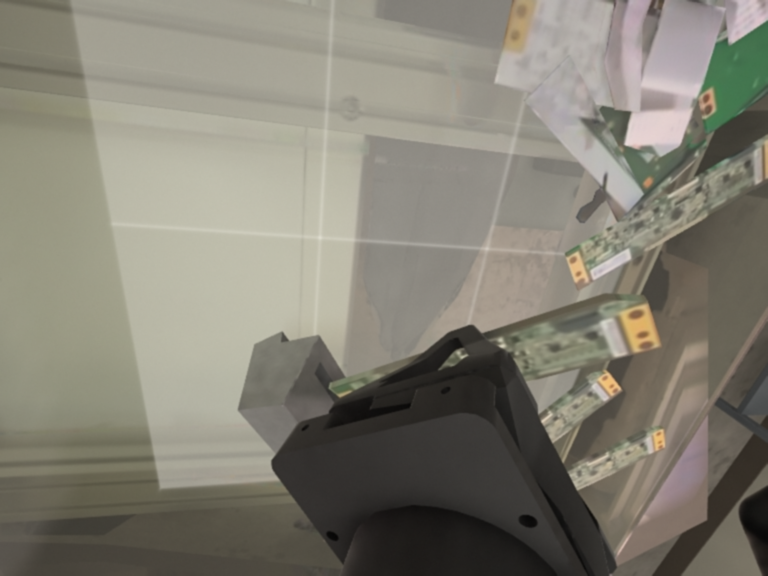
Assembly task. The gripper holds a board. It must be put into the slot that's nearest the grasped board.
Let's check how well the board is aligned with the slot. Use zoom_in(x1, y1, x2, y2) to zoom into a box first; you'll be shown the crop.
zoom_in(240, 196, 620, 576)
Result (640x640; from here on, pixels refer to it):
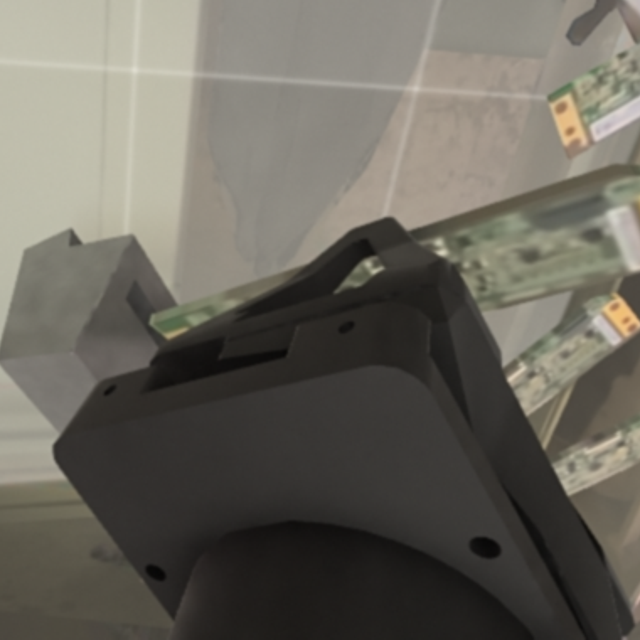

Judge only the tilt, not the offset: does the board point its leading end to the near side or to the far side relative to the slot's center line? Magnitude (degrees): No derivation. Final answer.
7 deg to the far side

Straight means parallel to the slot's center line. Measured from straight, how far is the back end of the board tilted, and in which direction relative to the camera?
7°, toward the camera

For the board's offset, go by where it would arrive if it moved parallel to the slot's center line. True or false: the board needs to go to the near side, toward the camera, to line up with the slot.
True

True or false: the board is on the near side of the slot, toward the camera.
False

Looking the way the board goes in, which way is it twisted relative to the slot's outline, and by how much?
Counterclockwise, 8°

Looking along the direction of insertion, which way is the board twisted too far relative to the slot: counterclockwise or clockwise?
counterclockwise

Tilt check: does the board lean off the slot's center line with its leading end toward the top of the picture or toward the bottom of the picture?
Down
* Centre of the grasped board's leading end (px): (187, 349)
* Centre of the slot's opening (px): (161, 335)
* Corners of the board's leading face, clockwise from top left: (151, 314), (221, 372), (219, 382), (149, 324)
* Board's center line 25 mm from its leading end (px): (244, 333)
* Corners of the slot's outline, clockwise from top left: (134, 279), (192, 366), (185, 387), (125, 299)
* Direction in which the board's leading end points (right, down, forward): [-0.82, 0.37, 0.44]
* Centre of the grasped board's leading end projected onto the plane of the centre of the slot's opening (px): (172, 351)
